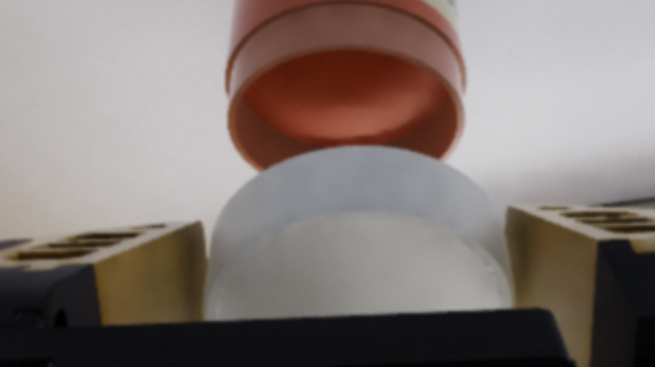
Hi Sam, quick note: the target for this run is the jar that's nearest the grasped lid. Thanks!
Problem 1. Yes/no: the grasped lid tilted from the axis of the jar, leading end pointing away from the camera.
yes

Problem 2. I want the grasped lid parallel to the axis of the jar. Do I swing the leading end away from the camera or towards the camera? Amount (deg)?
towards, 10 degrees

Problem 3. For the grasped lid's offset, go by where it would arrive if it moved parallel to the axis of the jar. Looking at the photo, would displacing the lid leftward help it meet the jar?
Yes

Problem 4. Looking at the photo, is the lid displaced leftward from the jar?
No

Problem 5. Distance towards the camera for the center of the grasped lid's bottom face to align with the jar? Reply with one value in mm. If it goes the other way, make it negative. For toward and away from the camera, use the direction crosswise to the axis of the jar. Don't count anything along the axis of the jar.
0.4
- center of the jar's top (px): (347,126)
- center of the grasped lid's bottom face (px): (359,253)
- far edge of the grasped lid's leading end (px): (360,343)
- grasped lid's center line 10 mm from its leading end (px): (360,295)
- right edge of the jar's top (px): (465,125)
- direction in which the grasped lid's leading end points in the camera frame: [-0.07, -0.63, 0.77]
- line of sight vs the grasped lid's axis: 48 degrees
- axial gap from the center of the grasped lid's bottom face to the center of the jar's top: 30.1 mm
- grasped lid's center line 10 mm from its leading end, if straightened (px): (360,301)
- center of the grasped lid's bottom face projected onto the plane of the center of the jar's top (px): (357,128)
